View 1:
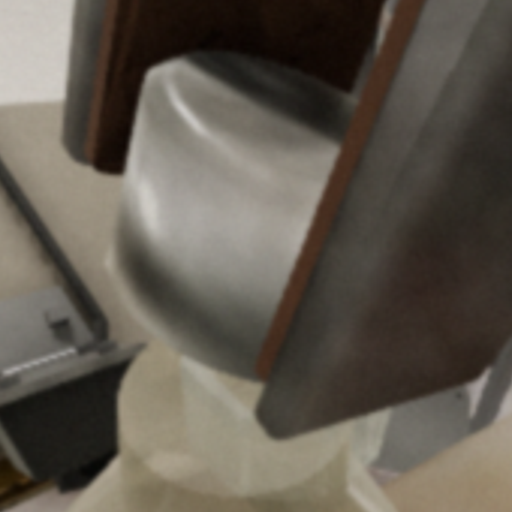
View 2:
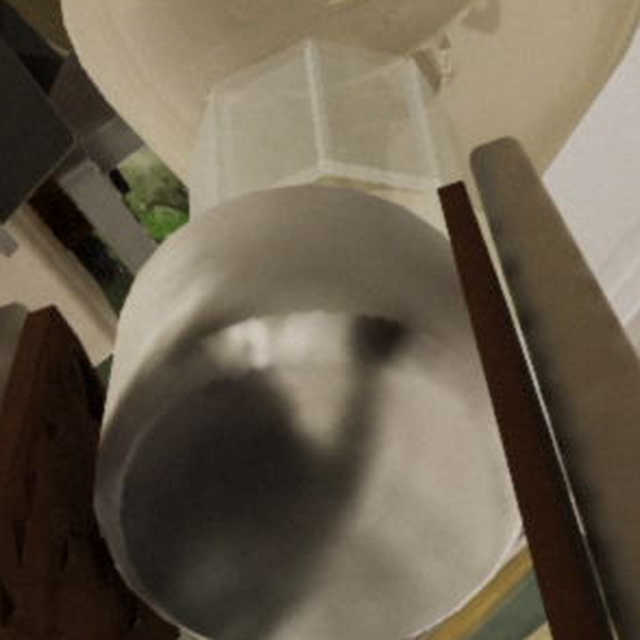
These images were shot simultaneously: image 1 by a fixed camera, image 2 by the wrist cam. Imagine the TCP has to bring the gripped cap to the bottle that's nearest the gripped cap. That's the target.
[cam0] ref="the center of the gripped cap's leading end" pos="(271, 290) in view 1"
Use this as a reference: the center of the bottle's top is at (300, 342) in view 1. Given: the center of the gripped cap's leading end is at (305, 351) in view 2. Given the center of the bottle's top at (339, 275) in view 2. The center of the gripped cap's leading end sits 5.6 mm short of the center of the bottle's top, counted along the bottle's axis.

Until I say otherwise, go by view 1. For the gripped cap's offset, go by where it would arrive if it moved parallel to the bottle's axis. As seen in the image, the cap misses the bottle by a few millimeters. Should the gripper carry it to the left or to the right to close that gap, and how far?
To the right, 3.4 mm

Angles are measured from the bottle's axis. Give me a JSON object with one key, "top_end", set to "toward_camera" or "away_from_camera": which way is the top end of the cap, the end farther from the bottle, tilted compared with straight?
{"top_end": "away_from_camera"}

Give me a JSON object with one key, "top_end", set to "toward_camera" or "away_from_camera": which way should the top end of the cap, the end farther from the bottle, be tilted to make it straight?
{"top_end": "toward_camera"}

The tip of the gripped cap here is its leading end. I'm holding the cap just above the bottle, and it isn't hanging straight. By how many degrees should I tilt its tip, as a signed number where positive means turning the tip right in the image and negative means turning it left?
14°

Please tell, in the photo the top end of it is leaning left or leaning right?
right

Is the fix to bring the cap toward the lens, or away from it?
Toward the lens, 2.5 mm.

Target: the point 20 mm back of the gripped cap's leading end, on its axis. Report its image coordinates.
(333, 133)

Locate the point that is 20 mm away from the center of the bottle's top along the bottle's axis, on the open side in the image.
(312, 199)

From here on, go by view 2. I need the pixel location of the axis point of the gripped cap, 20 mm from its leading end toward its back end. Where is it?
(315, 517)

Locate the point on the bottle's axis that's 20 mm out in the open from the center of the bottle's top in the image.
(363, 474)

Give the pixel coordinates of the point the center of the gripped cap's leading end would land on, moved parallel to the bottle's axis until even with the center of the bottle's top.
(300, 300)

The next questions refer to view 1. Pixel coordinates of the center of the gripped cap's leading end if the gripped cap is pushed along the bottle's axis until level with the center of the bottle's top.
(270, 325)

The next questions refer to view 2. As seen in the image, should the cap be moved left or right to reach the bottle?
Right

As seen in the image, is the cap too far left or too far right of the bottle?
Too far left
